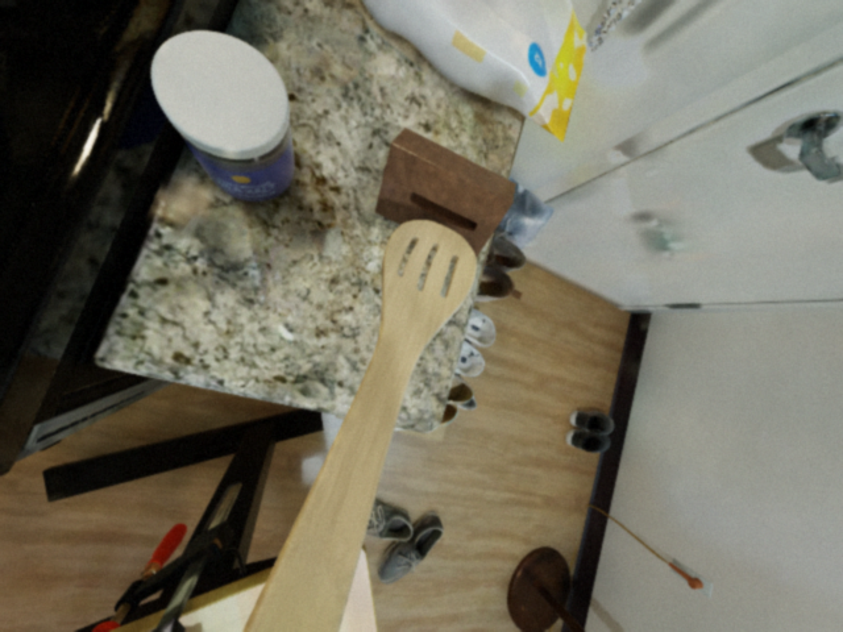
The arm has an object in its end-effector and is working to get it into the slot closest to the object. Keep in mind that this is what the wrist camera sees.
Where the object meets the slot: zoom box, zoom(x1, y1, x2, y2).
zoom(230, 70, 590, 430)
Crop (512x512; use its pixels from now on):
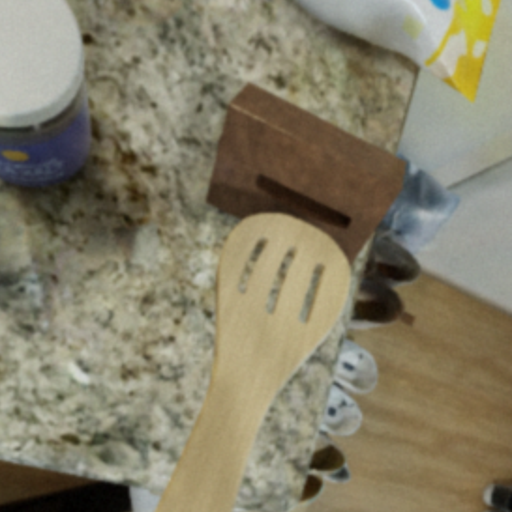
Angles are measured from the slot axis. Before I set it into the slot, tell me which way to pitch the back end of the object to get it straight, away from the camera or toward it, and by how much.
Away from the camera by 4°
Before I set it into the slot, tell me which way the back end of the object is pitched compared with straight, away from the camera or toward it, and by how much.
Toward the camera by 4°
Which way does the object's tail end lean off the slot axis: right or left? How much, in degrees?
Right, 1 deg
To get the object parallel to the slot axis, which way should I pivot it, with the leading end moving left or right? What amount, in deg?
Right, 1 deg
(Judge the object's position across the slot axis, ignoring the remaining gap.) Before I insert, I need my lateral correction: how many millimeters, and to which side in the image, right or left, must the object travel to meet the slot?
5.5 mm, left
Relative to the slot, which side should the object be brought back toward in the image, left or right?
Left
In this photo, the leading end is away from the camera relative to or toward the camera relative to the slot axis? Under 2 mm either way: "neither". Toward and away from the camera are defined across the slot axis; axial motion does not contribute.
Toward
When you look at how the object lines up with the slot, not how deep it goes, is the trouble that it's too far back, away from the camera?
No
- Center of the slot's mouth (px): [302, 204]
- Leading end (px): [304, 226]
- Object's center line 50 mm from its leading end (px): [283, 283]
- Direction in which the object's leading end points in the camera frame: [0.24, -0.69, 0.68]
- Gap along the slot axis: 22.7 mm
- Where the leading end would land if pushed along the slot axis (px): [314, 203]
